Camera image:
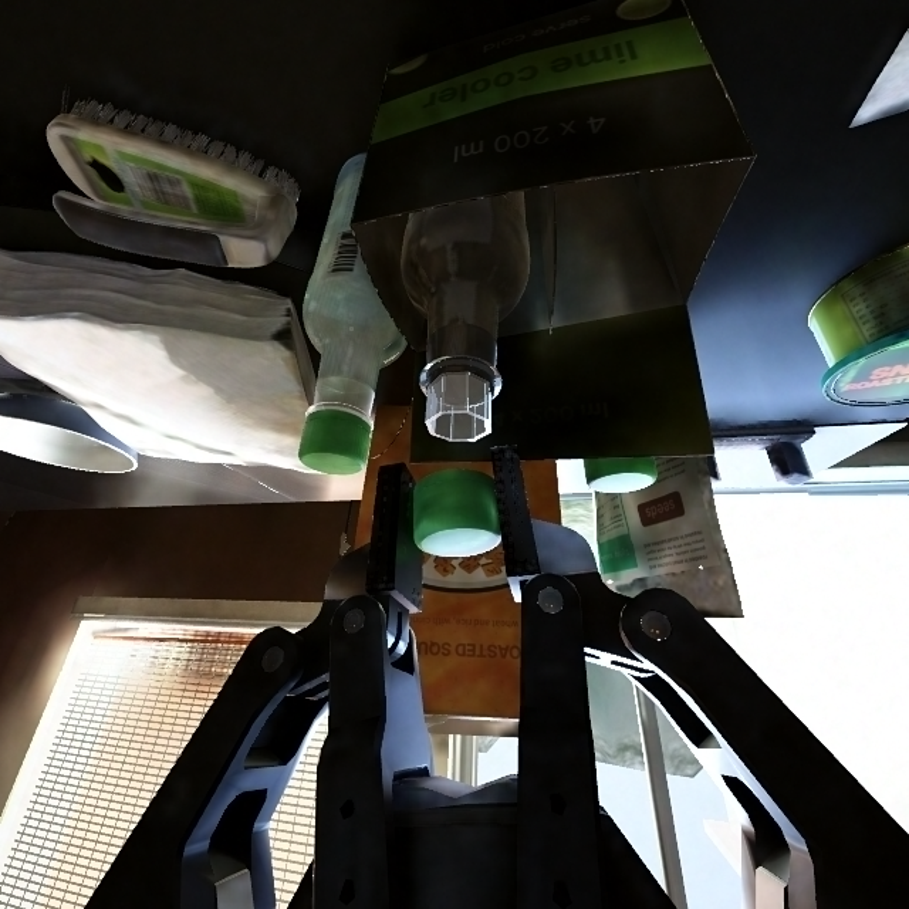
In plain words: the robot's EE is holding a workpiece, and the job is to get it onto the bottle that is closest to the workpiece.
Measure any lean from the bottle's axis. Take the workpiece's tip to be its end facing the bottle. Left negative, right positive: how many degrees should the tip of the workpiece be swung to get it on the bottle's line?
5°
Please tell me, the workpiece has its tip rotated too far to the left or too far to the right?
Too far to the left.
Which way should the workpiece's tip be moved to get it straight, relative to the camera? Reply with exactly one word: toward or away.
toward
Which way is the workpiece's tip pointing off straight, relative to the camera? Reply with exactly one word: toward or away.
away
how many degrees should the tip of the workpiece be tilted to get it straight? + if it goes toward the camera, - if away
+10°
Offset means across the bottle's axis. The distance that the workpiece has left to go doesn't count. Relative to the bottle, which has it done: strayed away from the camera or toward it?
away
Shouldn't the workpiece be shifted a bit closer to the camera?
Yes
